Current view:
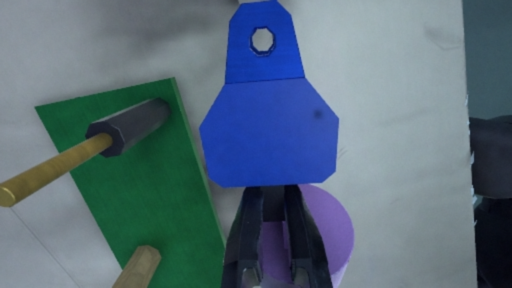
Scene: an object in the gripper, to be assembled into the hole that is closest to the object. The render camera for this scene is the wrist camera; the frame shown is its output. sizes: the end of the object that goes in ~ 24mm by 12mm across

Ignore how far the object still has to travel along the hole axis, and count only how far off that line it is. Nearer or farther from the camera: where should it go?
nearer
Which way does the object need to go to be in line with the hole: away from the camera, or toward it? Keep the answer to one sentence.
It needs to go toward the camera.
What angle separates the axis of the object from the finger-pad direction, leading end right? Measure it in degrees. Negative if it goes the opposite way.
0.0
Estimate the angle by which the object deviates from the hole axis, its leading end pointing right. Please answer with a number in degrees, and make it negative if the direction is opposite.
+1.1
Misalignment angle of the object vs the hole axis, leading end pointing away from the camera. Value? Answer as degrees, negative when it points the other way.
-15.9
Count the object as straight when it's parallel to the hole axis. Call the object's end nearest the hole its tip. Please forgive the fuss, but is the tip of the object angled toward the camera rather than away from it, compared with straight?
Yes
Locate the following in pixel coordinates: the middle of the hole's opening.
(296, 224)
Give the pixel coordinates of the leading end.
(273, 206)
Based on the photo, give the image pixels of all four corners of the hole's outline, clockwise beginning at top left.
(281, 204), (306, 203), (314, 247), (284, 248)
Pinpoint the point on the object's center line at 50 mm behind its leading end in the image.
(268, 125)
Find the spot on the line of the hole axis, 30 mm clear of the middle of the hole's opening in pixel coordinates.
(297, 191)
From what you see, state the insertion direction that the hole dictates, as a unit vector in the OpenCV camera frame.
[0.09, 0.75, 0.66]
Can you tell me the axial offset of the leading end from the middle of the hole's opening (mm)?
7 mm
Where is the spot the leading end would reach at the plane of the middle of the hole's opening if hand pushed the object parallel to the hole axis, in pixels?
(274, 213)
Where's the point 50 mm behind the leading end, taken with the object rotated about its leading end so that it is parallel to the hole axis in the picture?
(268, 141)
